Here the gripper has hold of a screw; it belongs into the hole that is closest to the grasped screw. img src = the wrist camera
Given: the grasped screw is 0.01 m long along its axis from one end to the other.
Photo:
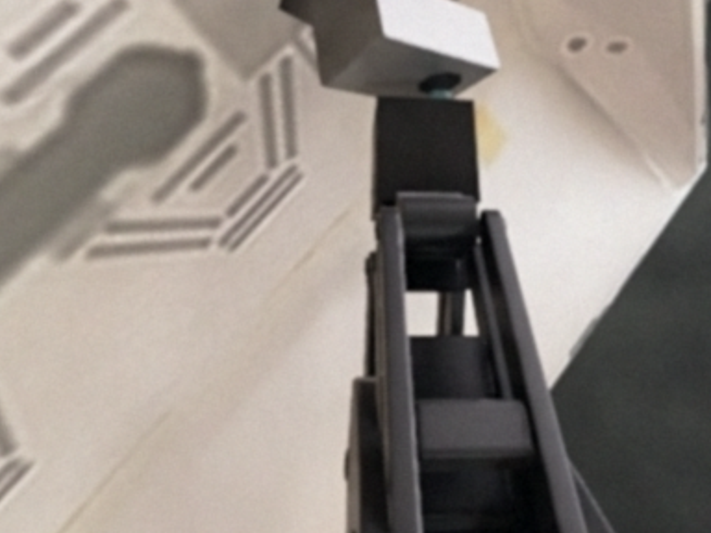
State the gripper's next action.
Tilt the screw's back end 16.2° right and 2.2° towards the camera, pivoting on its leading end. Then slide it straight in.
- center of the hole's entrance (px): [440, 83]
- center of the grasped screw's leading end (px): [440, 92]
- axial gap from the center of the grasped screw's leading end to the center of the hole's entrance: 2 mm
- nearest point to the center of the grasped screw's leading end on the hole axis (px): [442, 92]
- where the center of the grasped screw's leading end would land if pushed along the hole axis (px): [438, 83]
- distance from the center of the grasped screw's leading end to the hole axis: 0 mm
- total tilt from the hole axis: 16.3°
